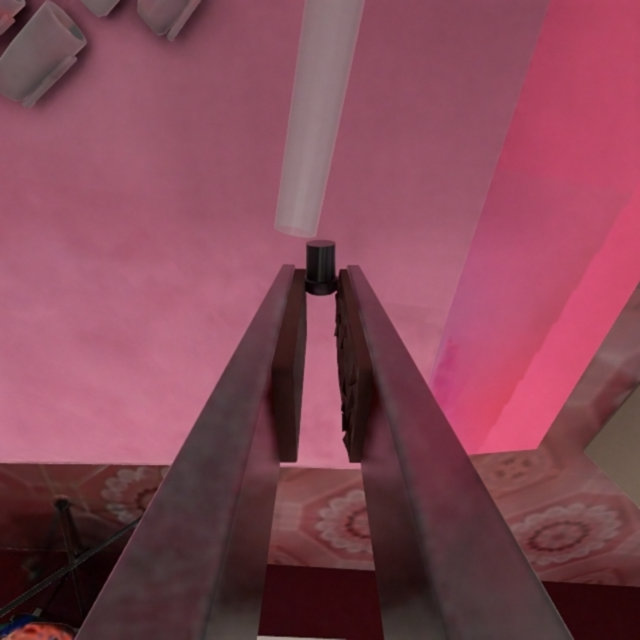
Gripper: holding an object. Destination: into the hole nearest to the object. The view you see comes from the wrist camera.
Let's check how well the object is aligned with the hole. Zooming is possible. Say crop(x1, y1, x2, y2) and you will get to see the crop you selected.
crop(250, 180, 390, 320)
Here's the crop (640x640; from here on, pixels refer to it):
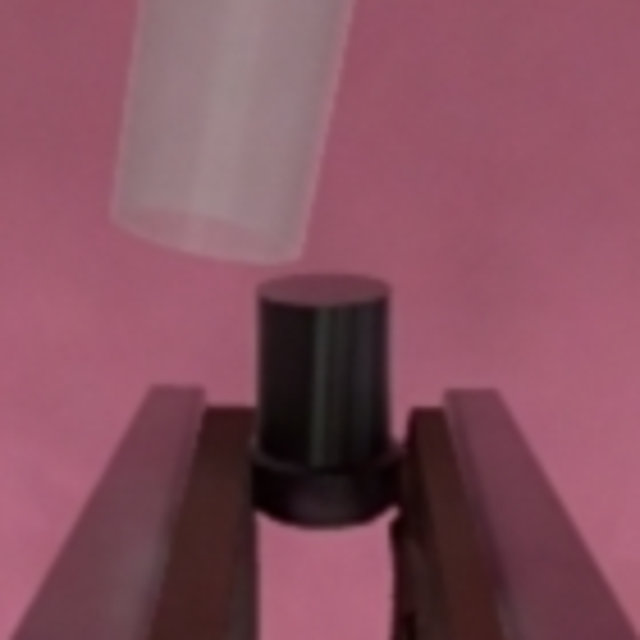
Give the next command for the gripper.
Tilt the object's back end 13 degrees left, pivoting on its leading end. Shift the object 6 mm left. Then guide it straight in.
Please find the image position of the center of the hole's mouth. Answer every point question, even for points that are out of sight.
[206, 233]
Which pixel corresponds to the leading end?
[323, 288]
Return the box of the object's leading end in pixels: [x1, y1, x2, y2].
[253, 272, 393, 305]
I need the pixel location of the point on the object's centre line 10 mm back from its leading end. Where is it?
[324, 473]
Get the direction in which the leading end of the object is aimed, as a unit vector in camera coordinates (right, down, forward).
[-0.01, -0.88, -0.48]
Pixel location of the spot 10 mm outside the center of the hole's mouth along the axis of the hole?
[173, 422]
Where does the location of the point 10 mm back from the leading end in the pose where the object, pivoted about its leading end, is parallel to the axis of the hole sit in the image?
[283, 469]
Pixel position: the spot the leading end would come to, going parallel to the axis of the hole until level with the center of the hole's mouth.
[329, 259]
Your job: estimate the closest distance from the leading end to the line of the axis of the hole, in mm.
6 mm
